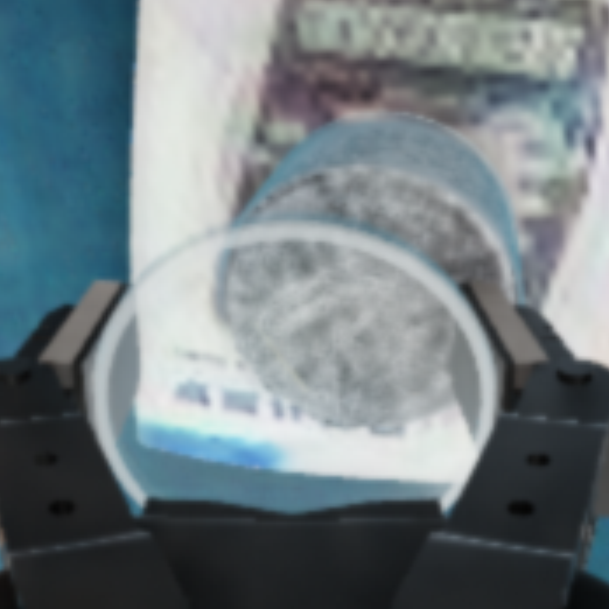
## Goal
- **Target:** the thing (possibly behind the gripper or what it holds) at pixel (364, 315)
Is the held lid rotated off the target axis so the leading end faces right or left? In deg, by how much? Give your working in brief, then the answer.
Leading end at [294, 393]
10 mm back along its center line: [293, 425]
If it were straight, that would be at [280, 429]
The difference has a component of 11.4 px right
At about 7.08 px/mm, that's 11.4 / 7.08 = 1.6 mm
Its rear end leans asin(1.6 / 10) = 9° that way, so its leading end points left
Answer: left, 9°
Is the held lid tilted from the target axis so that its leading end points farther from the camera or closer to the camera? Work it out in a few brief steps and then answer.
Leading end at [294, 393]
10 mm back along its center line: [293, 425]
If it were straight, that would be at [280, 429]
The difference has a component of 7.5 px closer to the camera
At about 5.49 px/mm, that's 7.5 / 5.49 = 1.4 mm
Its rear end leans asin(1.4 / 10) = 8° that way, so its leading end points farther from the camera
Answer: farther
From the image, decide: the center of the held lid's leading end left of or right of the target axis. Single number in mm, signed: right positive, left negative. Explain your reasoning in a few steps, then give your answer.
Leading end at [294, 393], target at [364, 315]
Gap along the axis ≈ 28.8 mm
Pushed straight on, it lands at [326, 311]
Its miss has a component of 37.3 px left
Scale that way ≈ 5.52 px/mm
Offset = 37.3 / 5.52 = 6.8 mm
Answer: -6.8
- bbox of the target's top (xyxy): [210, 165, 524, 443]
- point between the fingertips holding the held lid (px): [295, 339]
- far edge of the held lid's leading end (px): [248, 540]
